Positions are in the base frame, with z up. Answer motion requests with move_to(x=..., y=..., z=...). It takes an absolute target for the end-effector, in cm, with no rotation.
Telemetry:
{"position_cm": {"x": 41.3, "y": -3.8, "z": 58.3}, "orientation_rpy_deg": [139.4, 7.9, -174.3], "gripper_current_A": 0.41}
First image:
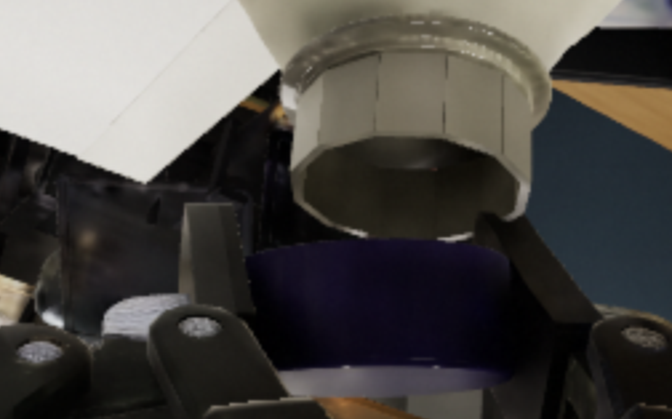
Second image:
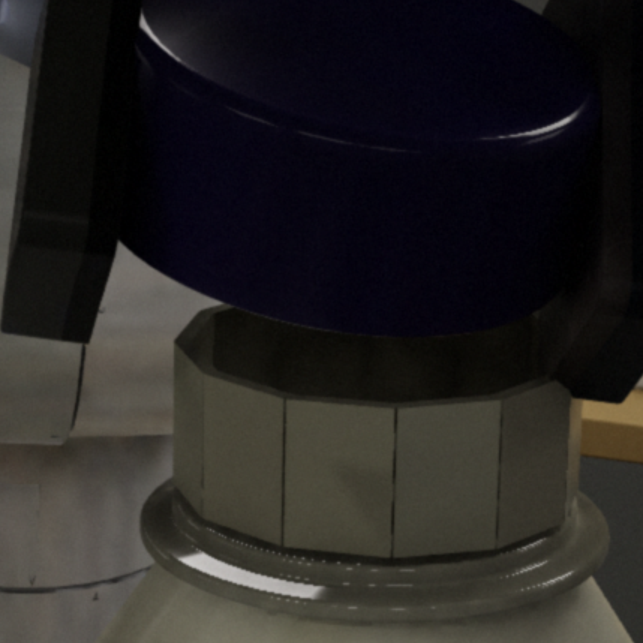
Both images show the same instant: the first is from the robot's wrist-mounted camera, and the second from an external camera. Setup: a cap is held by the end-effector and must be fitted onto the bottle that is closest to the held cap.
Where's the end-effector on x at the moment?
41.3 cm
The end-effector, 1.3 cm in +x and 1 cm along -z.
move_to(x=42.6, y=-3.8, z=57.3)
